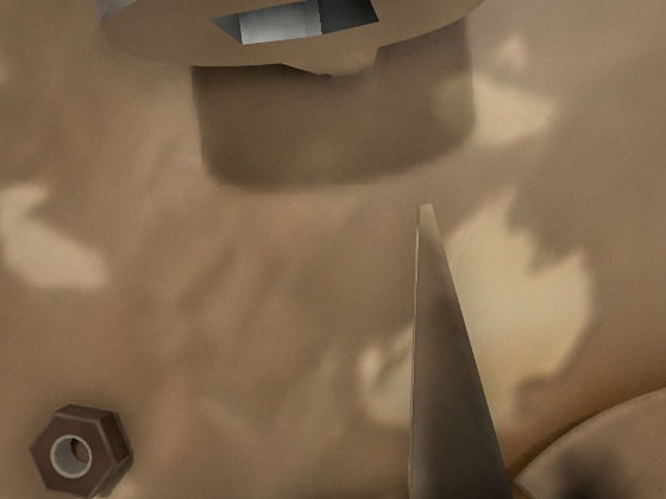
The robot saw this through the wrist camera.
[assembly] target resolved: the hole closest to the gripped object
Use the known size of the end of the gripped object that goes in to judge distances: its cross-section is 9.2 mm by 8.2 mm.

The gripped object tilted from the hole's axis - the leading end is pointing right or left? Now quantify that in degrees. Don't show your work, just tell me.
0°
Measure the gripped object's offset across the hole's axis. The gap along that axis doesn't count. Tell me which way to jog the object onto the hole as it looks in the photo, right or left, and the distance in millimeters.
Left, 9.3 millimeters
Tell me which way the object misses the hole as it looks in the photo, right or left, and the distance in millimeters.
Right, 9.3 millimeters
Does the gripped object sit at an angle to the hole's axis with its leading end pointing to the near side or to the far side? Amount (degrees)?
1° to the near side
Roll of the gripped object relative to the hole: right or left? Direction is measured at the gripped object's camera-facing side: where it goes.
right
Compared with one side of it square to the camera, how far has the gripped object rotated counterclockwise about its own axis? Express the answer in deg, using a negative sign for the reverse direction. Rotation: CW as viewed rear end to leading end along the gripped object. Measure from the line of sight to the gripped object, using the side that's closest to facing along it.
-3
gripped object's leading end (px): (423, 204)
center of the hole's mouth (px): (299, 21)
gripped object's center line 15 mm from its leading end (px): (442, 361)
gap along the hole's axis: 18.2 mm
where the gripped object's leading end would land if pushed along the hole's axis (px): (399, 6)
